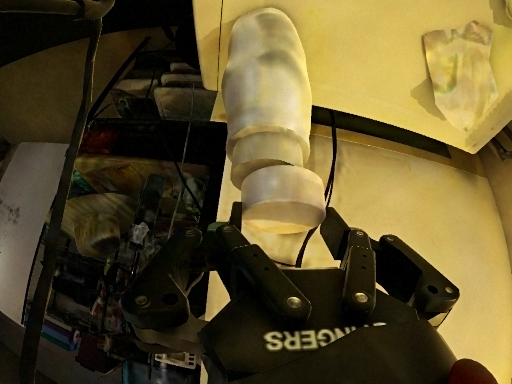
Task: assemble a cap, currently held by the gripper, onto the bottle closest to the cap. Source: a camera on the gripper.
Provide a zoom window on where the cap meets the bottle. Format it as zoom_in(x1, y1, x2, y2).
zoom_in(190, 90, 350, 250)
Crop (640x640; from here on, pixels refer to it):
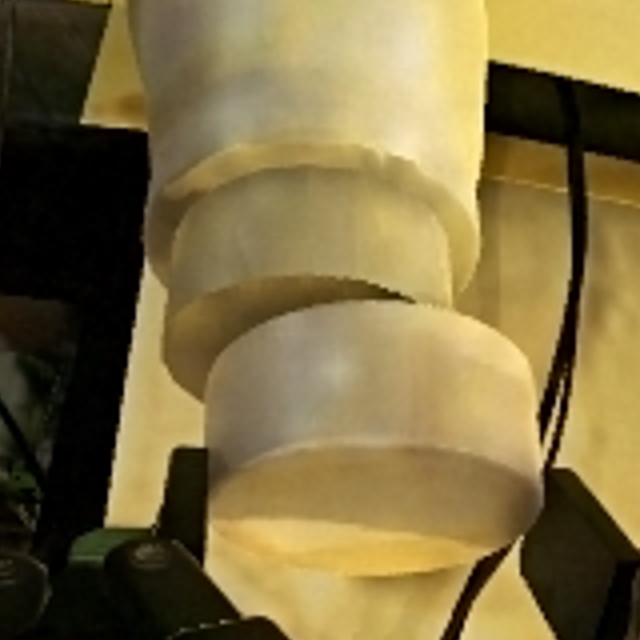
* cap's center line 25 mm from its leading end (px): (372, 513)
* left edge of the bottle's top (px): (162, 361)
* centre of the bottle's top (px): (309, 362)
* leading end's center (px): (369, 391)
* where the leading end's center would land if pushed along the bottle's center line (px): (369, 376)
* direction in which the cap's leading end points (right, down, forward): [0.03, -0.87, 0.49]
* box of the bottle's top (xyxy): [161, 275, 456, 428]
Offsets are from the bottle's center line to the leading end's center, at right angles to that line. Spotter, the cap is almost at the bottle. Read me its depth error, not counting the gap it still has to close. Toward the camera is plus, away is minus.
-4.9 mm
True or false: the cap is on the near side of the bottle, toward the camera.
False
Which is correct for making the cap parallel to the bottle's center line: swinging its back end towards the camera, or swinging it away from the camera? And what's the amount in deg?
away, 1 deg
